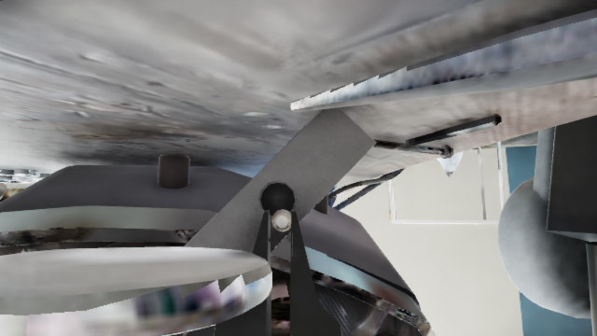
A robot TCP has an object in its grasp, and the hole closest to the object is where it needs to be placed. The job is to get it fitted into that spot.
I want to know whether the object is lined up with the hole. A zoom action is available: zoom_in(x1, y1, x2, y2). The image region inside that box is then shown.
zoom_in(200, 160, 350, 310)
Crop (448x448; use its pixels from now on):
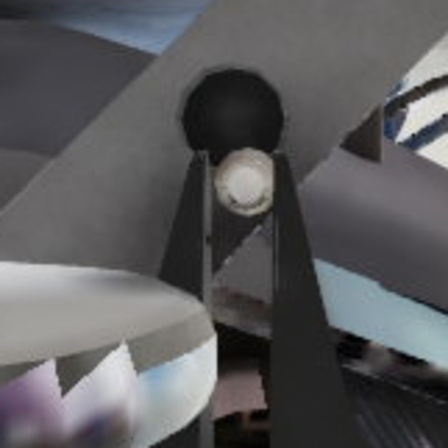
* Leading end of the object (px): [248, 181]
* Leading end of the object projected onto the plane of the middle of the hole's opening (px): [249, 180]
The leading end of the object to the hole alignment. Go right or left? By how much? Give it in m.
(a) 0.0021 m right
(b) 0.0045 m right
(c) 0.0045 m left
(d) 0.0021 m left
d
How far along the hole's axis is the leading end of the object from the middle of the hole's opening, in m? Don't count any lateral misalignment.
Unclear from nearly end-on: roughly 0.0000 to 0.0040 m. A look from the side would settle it.
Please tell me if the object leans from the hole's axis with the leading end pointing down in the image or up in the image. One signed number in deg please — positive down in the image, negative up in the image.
+1
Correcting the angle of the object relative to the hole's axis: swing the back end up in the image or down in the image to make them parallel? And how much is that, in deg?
Down, 1°
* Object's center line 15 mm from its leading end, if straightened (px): [246, 186]
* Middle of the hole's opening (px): [231, 117]
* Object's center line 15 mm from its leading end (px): [246, 184]
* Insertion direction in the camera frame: [-0.03, 0.12, 0.99]
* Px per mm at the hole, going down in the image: 8.5
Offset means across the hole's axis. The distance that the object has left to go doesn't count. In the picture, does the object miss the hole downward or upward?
It misses downward in the picture.
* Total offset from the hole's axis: 0.0076 m
